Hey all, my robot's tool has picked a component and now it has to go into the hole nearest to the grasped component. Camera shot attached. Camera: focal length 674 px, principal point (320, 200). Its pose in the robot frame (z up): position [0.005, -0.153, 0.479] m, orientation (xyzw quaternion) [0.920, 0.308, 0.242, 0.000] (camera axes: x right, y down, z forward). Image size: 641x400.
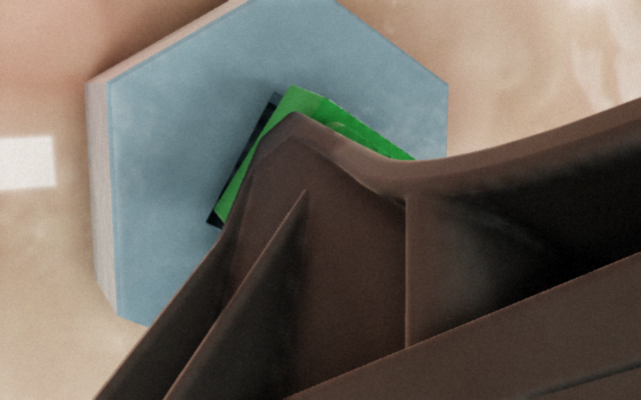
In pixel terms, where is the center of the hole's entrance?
(299, 189)
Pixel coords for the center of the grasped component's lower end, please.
(309, 181)
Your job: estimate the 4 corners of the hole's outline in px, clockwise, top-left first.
(274, 90), (383, 159), (322, 281), (204, 223)
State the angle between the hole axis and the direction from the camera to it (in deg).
26
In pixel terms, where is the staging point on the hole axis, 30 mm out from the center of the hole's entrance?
(365, 211)
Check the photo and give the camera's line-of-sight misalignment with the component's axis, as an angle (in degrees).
26
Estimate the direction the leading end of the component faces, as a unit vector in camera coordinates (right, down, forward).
[-0.37, -0.28, 0.88]
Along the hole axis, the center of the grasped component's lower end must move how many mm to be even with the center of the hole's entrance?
3.2 mm
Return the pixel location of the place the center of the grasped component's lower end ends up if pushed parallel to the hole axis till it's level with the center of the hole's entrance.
(303, 179)
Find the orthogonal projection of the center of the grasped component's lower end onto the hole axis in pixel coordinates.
(305, 191)
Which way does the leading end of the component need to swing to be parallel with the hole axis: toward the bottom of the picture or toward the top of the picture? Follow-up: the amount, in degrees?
9 degrees down
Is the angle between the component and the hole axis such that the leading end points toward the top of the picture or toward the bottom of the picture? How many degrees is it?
9 degrees up
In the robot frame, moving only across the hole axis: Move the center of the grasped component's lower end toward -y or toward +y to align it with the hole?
-y
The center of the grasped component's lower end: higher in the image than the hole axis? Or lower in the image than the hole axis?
higher
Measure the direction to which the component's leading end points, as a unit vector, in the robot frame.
[-0.03, 0.15, -0.99]
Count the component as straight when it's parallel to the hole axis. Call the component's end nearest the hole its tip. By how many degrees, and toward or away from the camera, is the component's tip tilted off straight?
2 degrees, away from the camera.
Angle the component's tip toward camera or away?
toward
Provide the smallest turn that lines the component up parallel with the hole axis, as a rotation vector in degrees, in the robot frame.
[-9, -1, 0]
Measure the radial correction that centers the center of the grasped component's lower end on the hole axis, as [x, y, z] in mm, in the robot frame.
[0.7, -2.4, 0.0]
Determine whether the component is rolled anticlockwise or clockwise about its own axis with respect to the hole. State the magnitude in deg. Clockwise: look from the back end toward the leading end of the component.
1 degree clockwise
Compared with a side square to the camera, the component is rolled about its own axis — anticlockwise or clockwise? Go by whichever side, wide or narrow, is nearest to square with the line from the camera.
anticlockwise
